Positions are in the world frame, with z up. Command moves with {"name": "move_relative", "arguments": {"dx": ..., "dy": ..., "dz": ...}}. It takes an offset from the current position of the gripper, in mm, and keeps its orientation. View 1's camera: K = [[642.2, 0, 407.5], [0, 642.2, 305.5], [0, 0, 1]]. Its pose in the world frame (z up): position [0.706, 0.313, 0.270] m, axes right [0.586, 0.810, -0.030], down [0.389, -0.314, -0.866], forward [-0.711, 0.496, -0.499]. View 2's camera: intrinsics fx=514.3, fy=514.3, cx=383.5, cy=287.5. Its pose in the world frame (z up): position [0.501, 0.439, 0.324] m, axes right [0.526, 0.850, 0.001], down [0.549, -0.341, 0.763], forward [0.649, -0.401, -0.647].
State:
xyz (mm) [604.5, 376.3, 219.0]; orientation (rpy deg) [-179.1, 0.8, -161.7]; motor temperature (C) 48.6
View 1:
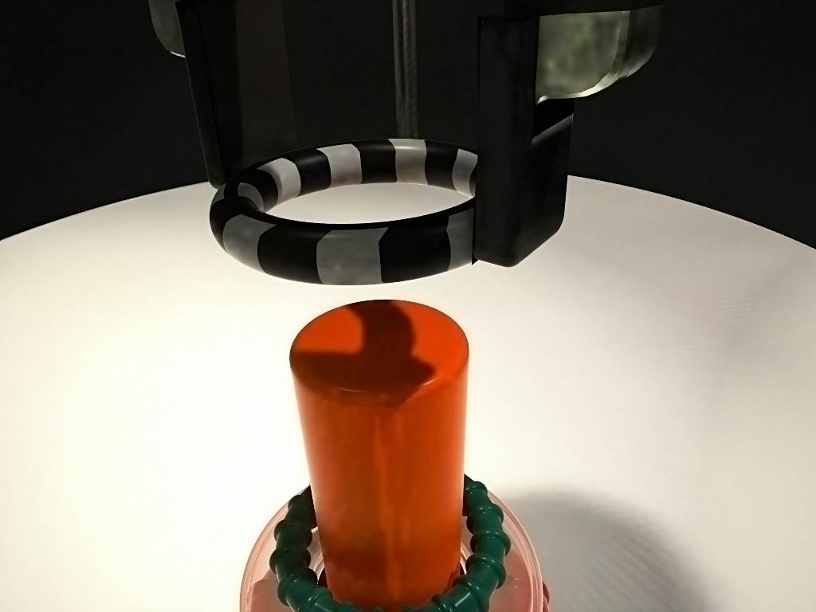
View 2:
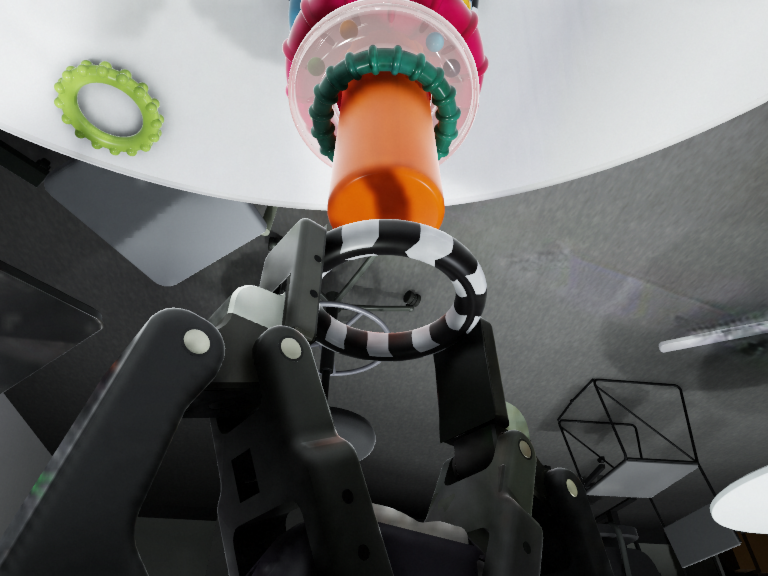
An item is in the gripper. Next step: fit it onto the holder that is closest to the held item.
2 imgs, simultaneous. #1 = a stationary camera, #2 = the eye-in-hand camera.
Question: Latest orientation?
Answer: [-179.1, 0.8, -161.7]

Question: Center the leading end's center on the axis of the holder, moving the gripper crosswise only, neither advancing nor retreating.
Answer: {"name": "move_relative", "arguments": {"dx": -1.8, "dy": 1.3, "dz": 0.0}}
